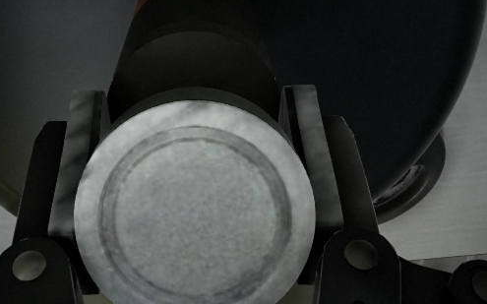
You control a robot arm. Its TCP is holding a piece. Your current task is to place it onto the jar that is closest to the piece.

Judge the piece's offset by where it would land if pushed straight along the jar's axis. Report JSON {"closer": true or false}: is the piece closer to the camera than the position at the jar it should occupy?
{"closer": false}
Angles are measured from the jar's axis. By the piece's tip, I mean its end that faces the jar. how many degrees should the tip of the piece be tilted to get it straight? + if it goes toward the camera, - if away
+12°
